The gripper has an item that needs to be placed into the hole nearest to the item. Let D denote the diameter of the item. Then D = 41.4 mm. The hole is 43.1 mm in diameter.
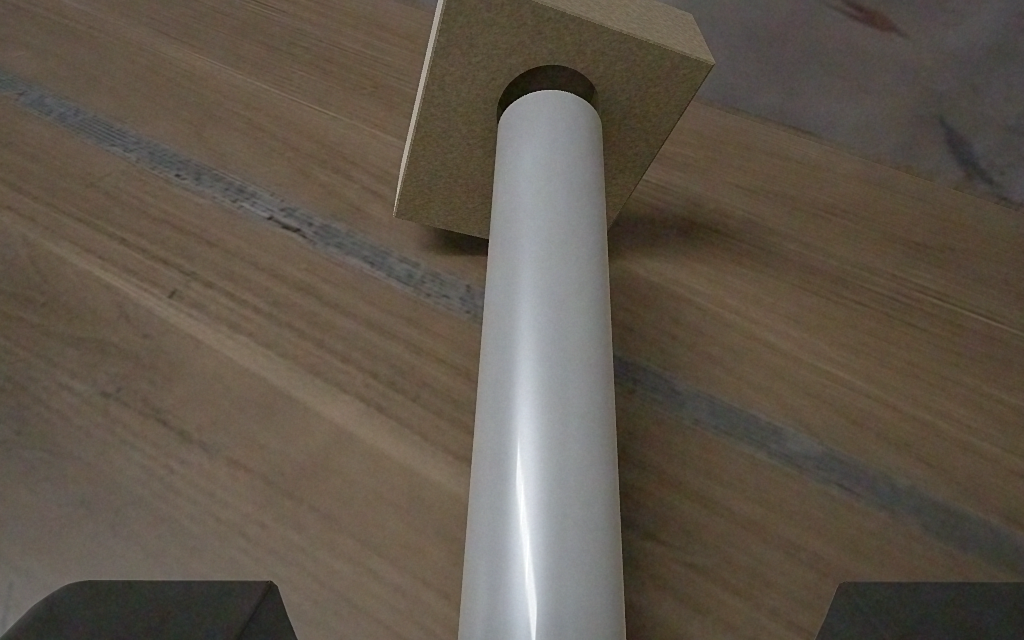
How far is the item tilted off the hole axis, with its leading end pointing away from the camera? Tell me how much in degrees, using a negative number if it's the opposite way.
-8

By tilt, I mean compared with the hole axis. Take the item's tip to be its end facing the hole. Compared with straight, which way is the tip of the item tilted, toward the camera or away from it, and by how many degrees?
Toward the camera, 8°

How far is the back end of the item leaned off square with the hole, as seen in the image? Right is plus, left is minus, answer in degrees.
-5°

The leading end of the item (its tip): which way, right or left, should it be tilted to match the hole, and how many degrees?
Left, 5°

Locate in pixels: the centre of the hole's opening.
(548, 115)

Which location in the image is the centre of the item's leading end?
(549, 130)

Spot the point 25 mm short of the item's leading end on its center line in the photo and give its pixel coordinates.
(548, 177)

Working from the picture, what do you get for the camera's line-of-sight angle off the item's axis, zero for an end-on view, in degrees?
43

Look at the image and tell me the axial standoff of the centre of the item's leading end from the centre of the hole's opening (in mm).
11

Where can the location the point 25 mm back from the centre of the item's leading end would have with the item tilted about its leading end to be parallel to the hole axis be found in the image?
(554, 169)

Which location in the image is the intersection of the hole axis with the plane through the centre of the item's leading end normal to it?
(550, 131)

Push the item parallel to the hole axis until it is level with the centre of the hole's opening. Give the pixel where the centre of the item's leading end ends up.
(547, 114)

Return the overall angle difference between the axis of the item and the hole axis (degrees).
10
